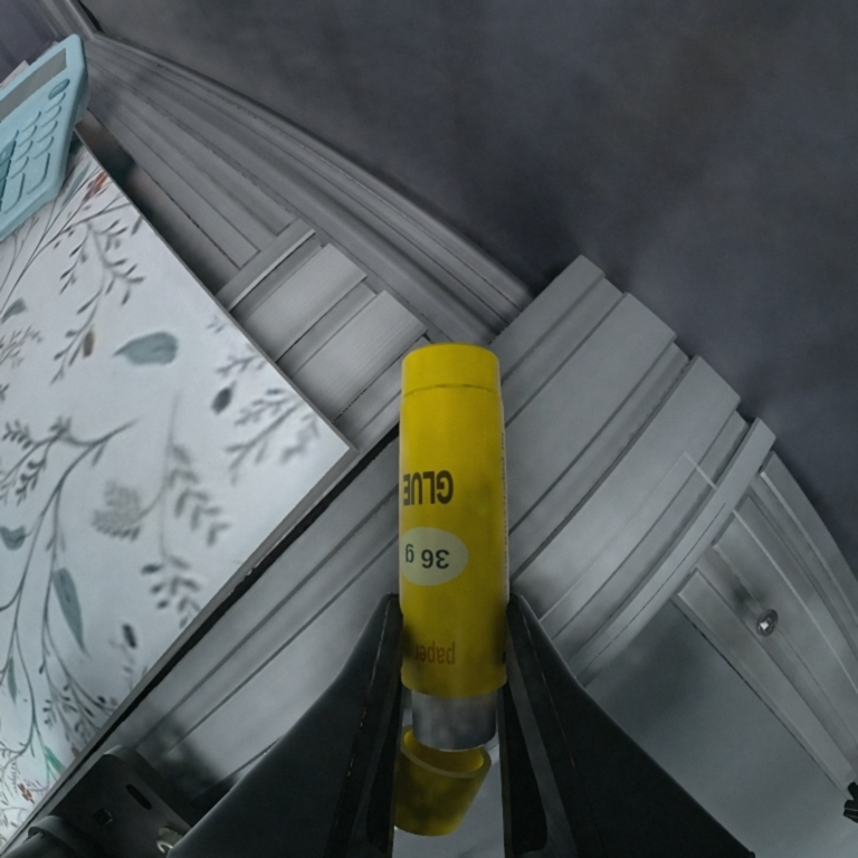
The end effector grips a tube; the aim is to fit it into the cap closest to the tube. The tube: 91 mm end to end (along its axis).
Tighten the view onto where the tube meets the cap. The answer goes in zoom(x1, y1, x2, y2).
zoom(330, 348, 840, 858)
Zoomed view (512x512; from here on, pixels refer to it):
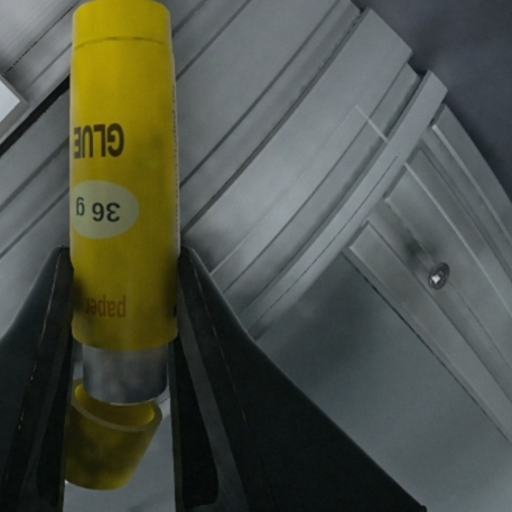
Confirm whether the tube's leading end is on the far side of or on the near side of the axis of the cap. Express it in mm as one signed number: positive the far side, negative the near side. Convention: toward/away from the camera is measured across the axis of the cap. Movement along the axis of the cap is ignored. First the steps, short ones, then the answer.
Leading end at [124, 388], cap at [114, 402]
Gap along the axis ≈ 7.9 mm
Pushed straight in, it lands at [113, 413]
Its miss has a component of 10.0 px to the near side
Scale that way ≈ 1.87 px/mm
Offset = 10.0 / 1.87 = 5.3 mm
=> -5.3
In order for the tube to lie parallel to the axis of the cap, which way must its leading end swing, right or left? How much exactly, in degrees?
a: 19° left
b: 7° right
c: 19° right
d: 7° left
a
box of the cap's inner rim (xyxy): [74, 381, 154, 426]
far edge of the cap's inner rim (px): [122, 386]
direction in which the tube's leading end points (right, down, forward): [0.01, 0.97, -0.24]
